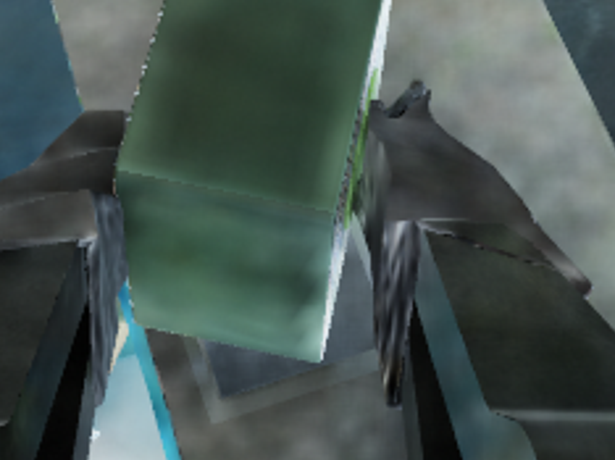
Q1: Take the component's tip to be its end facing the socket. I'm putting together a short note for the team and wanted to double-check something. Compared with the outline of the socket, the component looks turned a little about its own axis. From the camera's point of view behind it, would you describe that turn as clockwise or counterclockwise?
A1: Clockwise
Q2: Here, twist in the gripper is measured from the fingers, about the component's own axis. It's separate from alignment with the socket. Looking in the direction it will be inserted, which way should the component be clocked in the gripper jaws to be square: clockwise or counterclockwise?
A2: Counterclockwise
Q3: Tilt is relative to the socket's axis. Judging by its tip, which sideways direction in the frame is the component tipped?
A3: Left
